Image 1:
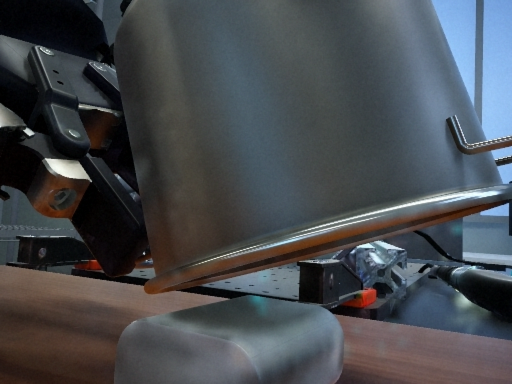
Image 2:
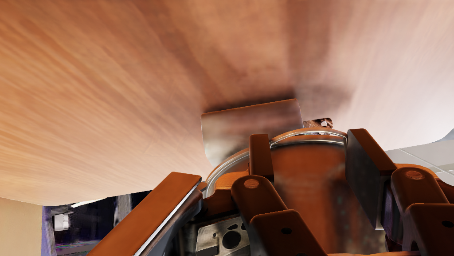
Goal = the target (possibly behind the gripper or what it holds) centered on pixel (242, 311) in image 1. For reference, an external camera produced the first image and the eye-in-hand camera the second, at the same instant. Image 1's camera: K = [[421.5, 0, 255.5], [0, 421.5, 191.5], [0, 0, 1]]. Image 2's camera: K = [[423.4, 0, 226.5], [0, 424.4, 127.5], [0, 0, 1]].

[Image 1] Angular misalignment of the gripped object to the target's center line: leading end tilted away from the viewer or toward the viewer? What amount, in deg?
toward, 6 degrees
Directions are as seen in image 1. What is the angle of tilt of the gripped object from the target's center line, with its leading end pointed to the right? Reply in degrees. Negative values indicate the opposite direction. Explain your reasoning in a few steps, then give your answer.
Leading end at (324, 251)
50 mm back along its center line: (278, 87)
If it were straight, that would be at (332, 74)
The difference has a component of 52.6 px to the left
At about 3.45 px/mm, that's 52.6 / 3.45 = 15.2 mm
Its rear end leans asin(15.2 / 50) = 18° that way, so its leading end points to the right
Answer: +18
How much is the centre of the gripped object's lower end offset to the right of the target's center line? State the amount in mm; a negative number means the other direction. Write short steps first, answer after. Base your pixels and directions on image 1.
Leading end at (324, 251), target at (242, 311)
Gap along the axis ≈ 16.0 mm
Pushed straight on, it lands at (321, 310)
Its miss has a component of 79.3 px to the right
Scale that way ≈ 3.8 px/mm
Offset = 79.3 / 3.8 = 20.9 mm
Answer: +20.9
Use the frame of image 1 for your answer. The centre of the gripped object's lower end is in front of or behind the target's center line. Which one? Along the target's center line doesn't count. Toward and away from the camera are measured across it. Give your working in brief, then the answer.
Image 1: leading end at (324, 251), target at (242, 311)
Image 2: leading end at (294, 189), target at (256, 157)
Let g be the gap along the axis, d the offset away from image 1's camera, and s the offset to the right in image 1
s ≈ 20.8 mm
In image 1 it looks 17.0 mm out along the axis: 0.98 g + 0.2 d - 0.02 s = 17.0
In image 2 it looks 17.0 mm across the axis (right is positive): 0.89 d + 0.45 s = 17.0
Solving: g = 16.0 mm, d = 8.6 mm
Answer: behind
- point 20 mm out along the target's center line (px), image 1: (246, 233)
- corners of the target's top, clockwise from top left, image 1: (129, 316), (242, 293), (331, 307), (241, 342)
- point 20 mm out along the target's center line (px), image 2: (262, 197)
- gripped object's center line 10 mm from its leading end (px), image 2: (297, 206)
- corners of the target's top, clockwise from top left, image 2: (205, 157), (306, 142), (302, 157), (214, 171)
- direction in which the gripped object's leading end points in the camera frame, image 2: [-0.04, -0.80, 0.60]
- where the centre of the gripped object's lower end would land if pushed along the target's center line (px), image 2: (289, 159)
